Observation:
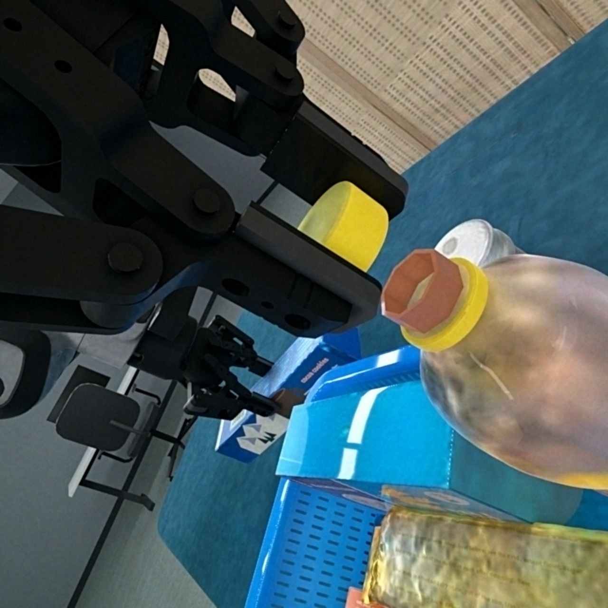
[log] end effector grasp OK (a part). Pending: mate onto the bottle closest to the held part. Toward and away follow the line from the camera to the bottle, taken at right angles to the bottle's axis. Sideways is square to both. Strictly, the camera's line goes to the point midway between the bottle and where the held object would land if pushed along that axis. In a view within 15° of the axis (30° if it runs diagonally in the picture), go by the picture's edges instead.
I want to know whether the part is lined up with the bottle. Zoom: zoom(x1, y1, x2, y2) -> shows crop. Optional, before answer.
zoom(270, 170, 470, 370)
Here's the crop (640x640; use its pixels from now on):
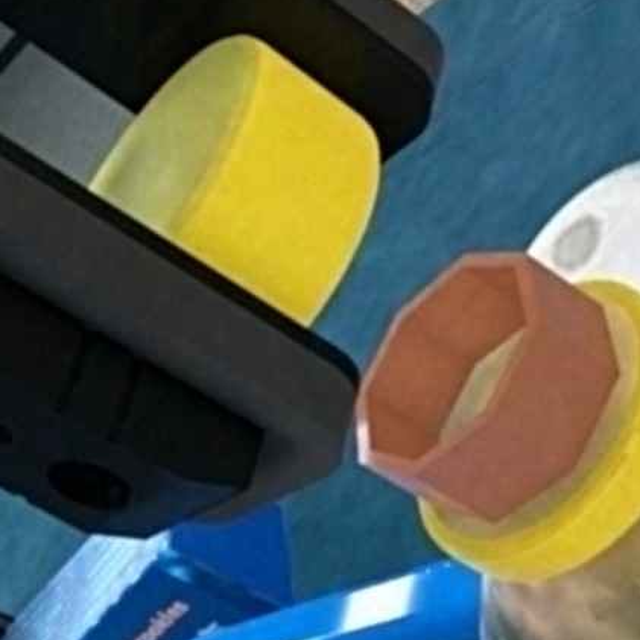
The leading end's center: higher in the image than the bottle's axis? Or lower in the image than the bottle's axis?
Lower
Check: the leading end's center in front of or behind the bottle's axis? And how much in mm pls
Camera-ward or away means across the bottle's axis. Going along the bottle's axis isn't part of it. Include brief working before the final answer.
Leading end at [266, 271], bottle at [439, 360]
Gap along the axis ≈ 20.1 mm
Pushed straight on, it lands at [440, 381]
Its miss has a component of 12.5 px toward the viewer
Scale that way ≈ 5.69 px/mm
Offset = 12.5 / 5.69 = 2.2 mm
Final answer: 2.2 mm in front
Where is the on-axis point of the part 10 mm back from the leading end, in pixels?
[173, 207]
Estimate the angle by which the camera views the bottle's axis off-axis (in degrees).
60
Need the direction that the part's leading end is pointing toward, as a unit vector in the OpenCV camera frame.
[0.81, 0.48, 0.34]
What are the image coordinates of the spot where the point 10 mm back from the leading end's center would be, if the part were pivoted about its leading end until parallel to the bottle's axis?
[171, 211]
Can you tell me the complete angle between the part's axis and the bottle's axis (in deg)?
2
